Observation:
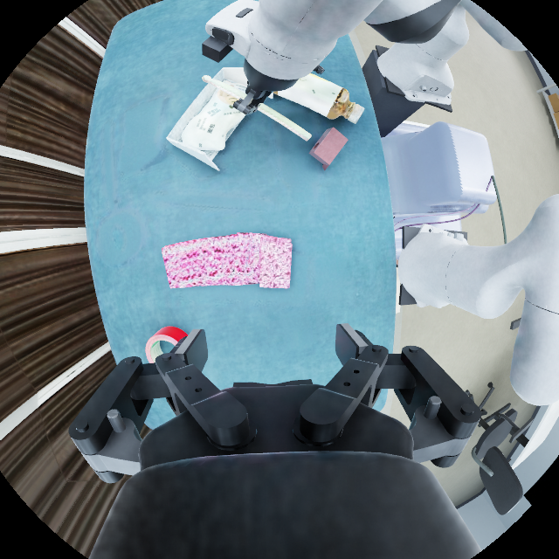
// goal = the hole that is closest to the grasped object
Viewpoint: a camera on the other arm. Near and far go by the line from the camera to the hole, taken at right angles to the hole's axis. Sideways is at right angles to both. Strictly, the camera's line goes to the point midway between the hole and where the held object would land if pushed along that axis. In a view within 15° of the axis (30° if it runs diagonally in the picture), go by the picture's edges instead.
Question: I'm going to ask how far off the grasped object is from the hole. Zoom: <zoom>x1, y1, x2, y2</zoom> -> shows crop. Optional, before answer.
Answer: <zoom>260, 100, 360, 200</zoom>
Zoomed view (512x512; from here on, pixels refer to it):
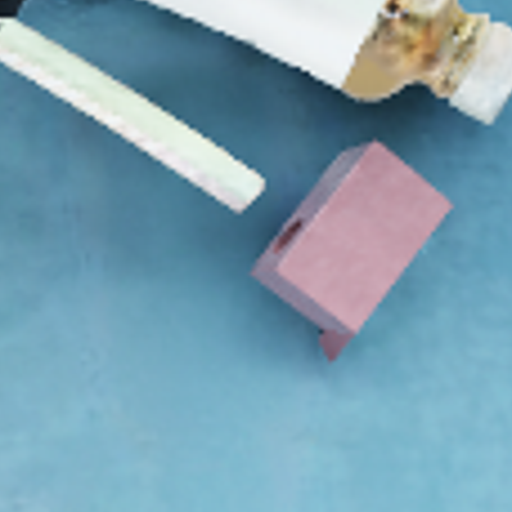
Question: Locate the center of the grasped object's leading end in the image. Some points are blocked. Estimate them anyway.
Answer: (253, 197)
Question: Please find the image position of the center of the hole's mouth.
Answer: (287, 236)
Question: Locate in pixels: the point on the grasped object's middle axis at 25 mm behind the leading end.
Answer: (195, 157)
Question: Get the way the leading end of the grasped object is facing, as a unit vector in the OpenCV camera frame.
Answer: [0.82, 0.49, 0.29]
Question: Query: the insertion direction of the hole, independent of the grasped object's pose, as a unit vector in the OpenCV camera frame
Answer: [0.81, 0.44, 0.39]
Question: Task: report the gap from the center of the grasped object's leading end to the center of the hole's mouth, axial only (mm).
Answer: 17 mm
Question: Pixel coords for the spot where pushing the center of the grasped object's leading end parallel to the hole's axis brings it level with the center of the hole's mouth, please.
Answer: (291, 226)
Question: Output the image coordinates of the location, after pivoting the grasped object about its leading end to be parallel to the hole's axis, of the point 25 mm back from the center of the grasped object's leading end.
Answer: (196, 156)
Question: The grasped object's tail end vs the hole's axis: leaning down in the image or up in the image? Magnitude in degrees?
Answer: down, 1.4°
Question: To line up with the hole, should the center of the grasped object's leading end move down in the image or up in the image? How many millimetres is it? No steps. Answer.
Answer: down, 4 mm
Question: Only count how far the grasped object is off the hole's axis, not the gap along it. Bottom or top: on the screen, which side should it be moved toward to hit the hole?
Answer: bottom
